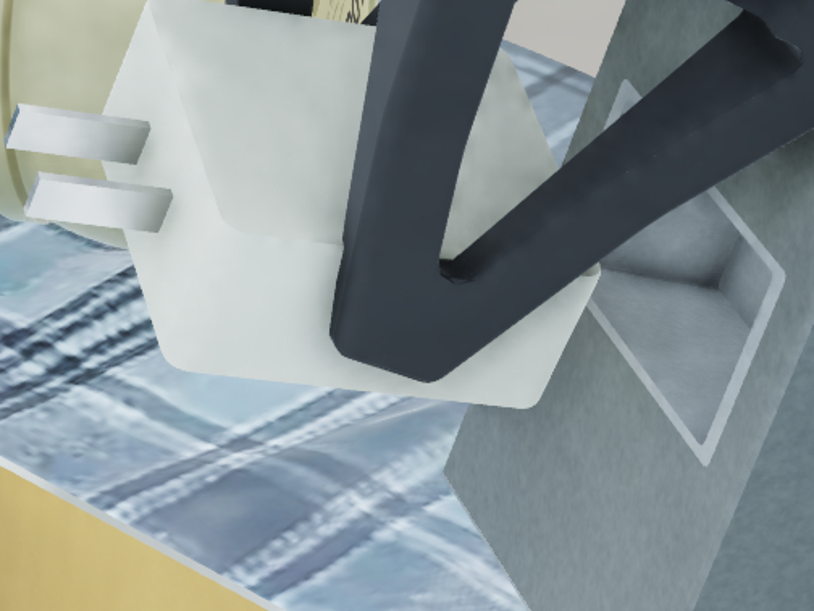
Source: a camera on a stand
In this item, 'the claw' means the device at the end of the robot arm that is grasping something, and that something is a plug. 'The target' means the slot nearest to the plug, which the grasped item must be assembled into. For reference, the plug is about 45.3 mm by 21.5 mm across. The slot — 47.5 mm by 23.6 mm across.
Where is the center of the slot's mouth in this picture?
[664, 266]
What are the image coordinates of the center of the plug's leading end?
[525, 225]
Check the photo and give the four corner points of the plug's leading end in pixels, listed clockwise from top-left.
[509, 46], [608, 276], [542, 410], [449, 178]
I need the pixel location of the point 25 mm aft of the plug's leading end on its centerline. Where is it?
[340, 201]
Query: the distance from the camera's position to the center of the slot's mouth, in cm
53.5 cm
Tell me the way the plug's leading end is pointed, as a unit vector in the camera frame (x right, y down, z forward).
[0.90, 0.10, 0.42]
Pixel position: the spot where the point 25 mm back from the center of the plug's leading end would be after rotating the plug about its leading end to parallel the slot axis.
[343, 192]
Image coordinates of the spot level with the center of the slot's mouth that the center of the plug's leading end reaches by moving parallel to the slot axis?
[617, 242]
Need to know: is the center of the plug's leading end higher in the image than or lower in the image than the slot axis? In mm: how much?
2 mm higher
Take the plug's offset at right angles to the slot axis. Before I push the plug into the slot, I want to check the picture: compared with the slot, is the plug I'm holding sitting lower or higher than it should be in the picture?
higher
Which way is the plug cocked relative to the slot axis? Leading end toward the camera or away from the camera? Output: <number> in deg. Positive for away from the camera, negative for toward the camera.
-1
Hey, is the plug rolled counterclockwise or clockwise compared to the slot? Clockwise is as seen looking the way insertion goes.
clockwise
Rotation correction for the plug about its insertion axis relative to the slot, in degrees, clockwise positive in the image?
-12
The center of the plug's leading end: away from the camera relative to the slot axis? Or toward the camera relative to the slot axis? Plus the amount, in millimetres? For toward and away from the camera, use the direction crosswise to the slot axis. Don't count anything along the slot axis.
13 mm away
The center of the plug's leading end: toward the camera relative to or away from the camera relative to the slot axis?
away
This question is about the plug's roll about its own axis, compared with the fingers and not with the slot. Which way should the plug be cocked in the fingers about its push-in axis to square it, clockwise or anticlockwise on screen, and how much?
anticlockwise, 11°
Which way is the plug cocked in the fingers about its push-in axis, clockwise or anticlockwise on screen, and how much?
clockwise, 11°
